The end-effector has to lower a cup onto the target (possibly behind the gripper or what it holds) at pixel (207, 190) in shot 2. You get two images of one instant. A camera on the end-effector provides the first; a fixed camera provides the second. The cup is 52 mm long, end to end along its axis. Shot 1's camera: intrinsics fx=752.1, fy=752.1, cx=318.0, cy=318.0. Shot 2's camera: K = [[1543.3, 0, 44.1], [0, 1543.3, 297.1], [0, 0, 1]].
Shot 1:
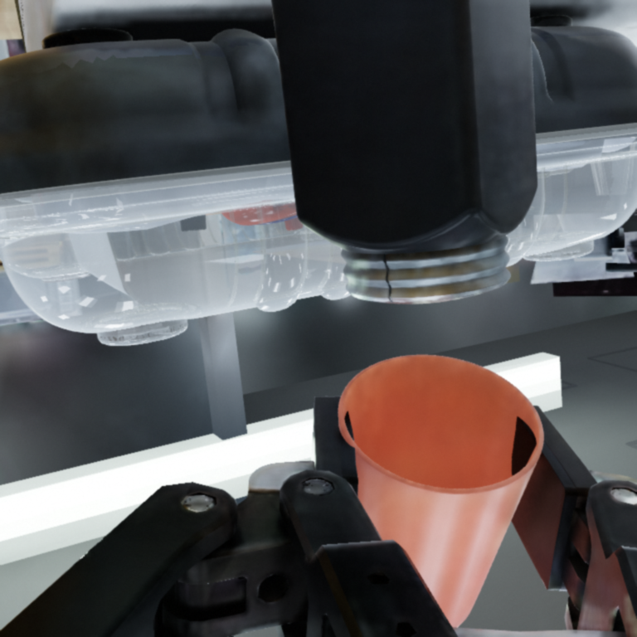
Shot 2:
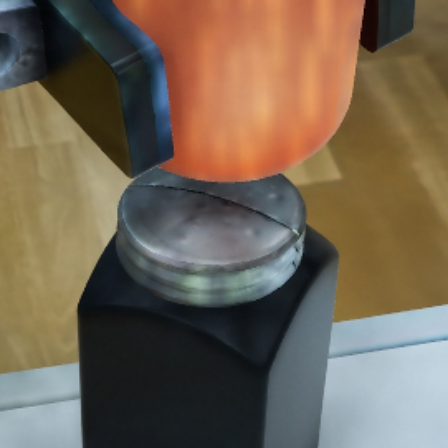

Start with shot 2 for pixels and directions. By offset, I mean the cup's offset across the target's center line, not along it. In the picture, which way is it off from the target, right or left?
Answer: right

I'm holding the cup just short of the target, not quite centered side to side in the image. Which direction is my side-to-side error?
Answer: Rightward.

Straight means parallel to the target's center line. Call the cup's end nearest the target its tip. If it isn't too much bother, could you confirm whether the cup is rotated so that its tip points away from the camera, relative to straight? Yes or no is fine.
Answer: Yes

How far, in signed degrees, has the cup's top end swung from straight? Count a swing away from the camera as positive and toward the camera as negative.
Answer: -23°

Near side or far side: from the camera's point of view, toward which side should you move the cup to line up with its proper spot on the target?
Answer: Far side

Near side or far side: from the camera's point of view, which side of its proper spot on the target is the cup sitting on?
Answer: Near side

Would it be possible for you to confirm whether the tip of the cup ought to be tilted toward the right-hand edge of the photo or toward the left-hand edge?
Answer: It ought to be tilted toward the right-hand edge.

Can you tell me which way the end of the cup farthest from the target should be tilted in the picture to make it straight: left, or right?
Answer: Left

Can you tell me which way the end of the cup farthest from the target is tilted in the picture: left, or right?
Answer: Right
